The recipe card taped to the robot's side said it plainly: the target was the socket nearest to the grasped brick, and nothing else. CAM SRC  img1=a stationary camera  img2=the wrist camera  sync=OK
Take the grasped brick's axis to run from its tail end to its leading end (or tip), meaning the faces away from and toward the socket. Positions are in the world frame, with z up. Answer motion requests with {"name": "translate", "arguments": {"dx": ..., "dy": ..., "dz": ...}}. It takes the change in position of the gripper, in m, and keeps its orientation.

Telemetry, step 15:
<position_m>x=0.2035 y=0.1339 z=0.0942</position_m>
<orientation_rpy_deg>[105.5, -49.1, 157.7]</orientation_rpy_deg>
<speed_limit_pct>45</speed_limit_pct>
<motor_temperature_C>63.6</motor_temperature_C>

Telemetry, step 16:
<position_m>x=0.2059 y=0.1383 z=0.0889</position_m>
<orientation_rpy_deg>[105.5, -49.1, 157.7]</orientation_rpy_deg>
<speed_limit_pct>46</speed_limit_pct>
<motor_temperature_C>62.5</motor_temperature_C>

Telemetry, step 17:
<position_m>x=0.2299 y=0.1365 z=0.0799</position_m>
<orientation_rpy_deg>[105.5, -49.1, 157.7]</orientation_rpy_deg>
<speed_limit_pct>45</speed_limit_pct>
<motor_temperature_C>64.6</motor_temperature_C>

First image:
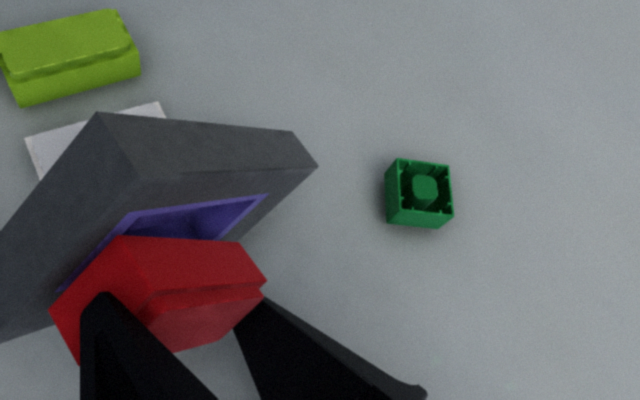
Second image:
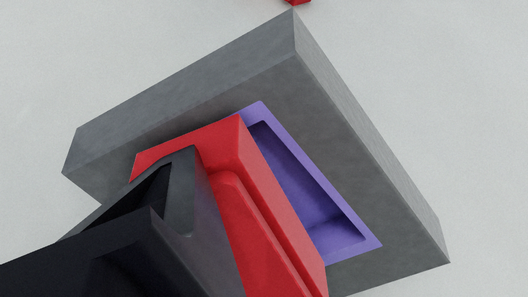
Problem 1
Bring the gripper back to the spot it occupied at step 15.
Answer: {"name": "translate", "arguments": {"dx": -0.0264, "dy": -0.0026, "dz": 0.0143}}
